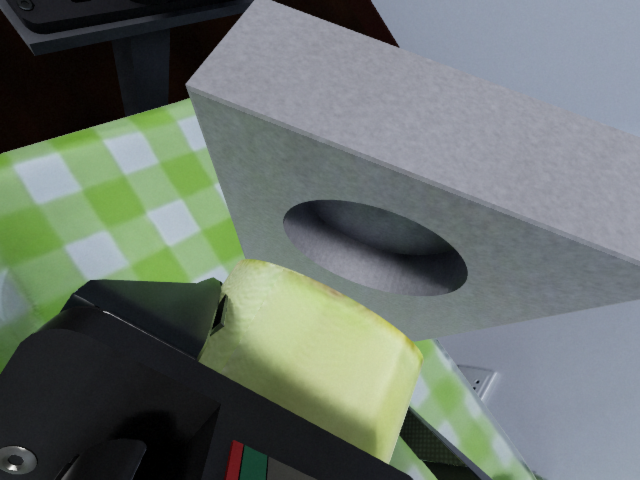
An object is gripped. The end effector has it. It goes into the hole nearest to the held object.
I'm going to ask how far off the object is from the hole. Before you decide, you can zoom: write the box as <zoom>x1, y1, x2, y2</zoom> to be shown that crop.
<zoom>210, 90, 600, 480</zoom>
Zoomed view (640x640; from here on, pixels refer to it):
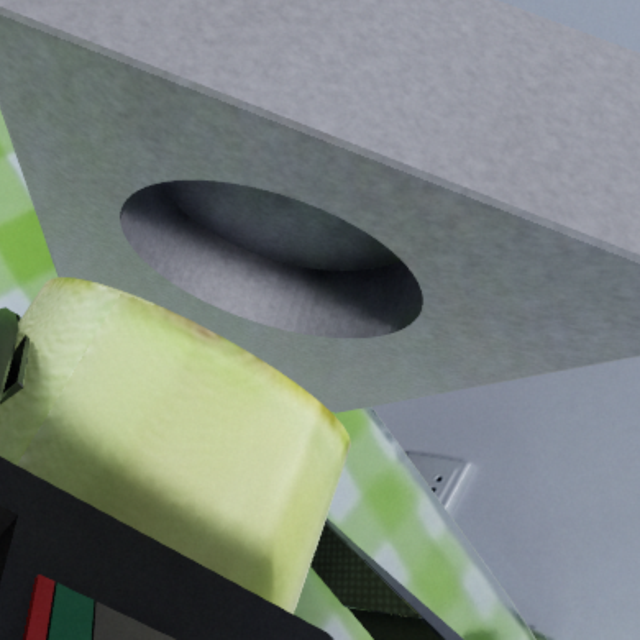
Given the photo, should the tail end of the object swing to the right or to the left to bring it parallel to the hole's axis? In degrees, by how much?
6.3° right
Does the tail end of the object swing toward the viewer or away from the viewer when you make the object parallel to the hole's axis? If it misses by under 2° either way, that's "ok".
ok
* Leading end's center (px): (187, 369)
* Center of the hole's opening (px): (258, 273)
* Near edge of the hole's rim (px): (291, 197)
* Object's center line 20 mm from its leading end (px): (149, 444)
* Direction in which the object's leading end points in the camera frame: [0.46, -0.80, 0.39]
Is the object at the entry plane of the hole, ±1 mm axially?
No
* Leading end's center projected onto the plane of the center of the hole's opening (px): (229, 256)
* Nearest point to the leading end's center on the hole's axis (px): (219, 385)
